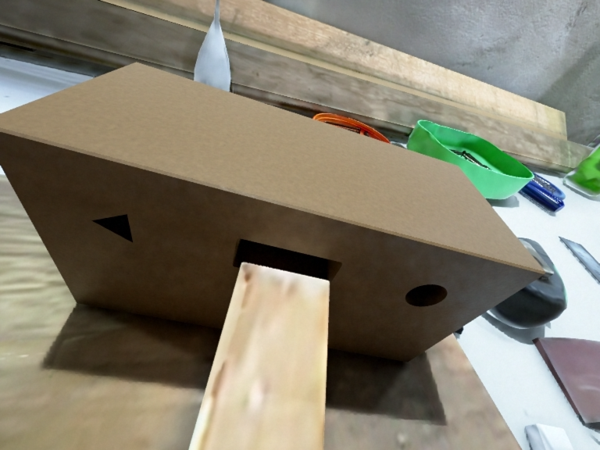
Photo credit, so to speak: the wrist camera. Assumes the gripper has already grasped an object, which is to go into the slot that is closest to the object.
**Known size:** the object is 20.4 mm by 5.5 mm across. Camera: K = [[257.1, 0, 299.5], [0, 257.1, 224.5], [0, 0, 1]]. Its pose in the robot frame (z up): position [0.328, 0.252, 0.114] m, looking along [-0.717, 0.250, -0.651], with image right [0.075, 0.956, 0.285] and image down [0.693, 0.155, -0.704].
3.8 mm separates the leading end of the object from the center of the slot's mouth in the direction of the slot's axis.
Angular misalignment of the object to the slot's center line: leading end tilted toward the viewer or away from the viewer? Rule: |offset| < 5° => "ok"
Toward

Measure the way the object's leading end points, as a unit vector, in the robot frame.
[-0.98, 0.14, 0.17]

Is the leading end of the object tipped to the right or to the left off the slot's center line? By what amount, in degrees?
Right, 2°

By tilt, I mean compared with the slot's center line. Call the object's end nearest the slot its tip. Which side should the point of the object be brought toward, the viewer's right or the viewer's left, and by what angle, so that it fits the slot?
The viewer's left, 2°

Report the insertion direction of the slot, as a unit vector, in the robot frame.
[-0.99, 0.13, 0.00]

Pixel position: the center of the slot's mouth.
(286, 264)

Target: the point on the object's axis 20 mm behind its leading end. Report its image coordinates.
(269, 374)

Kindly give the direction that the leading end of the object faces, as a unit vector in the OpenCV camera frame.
[0.10, -0.78, 0.62]

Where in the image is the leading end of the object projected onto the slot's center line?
(285, 277)

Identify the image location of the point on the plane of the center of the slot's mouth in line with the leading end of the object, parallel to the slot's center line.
(286, 263)
